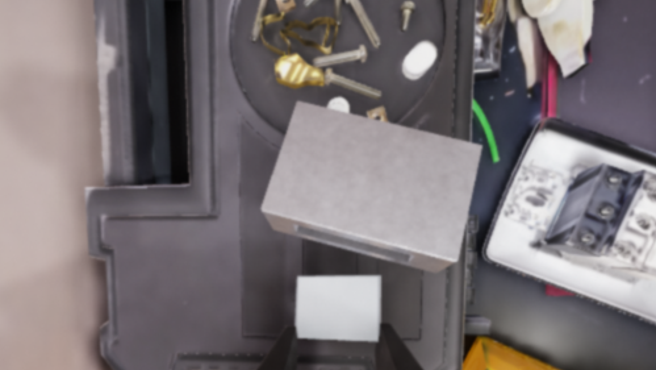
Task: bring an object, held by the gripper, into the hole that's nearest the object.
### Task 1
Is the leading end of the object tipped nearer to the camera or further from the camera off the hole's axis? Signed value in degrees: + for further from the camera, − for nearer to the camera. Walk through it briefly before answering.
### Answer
If it were straight, the object would be seen about 80° from end-on
It's seen about 82° from end-on
Its tail end leans 82 - 80 = 2° further from the camera, so its leading end points nearer to the camera
Answer: -2
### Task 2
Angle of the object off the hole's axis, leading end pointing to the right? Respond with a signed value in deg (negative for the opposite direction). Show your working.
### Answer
Leading end at (338, 276)
20 mm back along its center line: (336, 338)
If it were straight, that would be at (321, 336)
The difference has a component of 15.3 px to the right
At about 3.16 px/mm, that's 15.3 / 3.16 = 4.8 mm
Its tail end leans asin(4.8 / 20) = 14° that way, so its leading end points to the left
Answer: -14
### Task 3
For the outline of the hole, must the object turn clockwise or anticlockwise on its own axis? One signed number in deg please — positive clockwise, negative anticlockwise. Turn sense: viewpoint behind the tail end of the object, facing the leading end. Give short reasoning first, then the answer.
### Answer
Across its leading end, its midline runs from (298, 276) to (380, 276)
Matched to the hole, that would run from (296, 275) to (380, 277)
So it's rolled about 13° anticlockwise
Answer: 13
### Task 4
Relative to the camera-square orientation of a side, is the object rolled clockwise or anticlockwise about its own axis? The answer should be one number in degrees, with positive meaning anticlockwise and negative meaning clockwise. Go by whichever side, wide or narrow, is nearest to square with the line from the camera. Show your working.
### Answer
Across its leading end, its midline runs from (298, 276) to (380, 276)
Square to the camera, that would run from (296, 275) to (380, 277)
So it's rolled about 13° anticlockwise
Answer: 13
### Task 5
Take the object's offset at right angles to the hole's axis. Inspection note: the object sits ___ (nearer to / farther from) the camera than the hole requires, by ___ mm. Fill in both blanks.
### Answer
Farther from, 20.9 mm
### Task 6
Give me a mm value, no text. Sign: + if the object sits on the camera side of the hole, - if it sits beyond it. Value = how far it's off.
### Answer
-20.9
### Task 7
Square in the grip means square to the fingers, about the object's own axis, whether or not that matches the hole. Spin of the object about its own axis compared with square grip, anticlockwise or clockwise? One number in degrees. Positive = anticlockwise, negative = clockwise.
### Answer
14
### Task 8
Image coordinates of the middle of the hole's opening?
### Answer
(352, 243)
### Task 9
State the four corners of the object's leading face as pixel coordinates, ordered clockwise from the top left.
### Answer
(297, 276), (380, 275), (380, 276), (299, 277)
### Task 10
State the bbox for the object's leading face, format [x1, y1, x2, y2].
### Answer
[297, 275, 380, 277]
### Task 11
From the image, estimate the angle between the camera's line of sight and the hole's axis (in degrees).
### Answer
73°
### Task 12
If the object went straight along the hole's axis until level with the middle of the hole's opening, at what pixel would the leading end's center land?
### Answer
(342, 260)
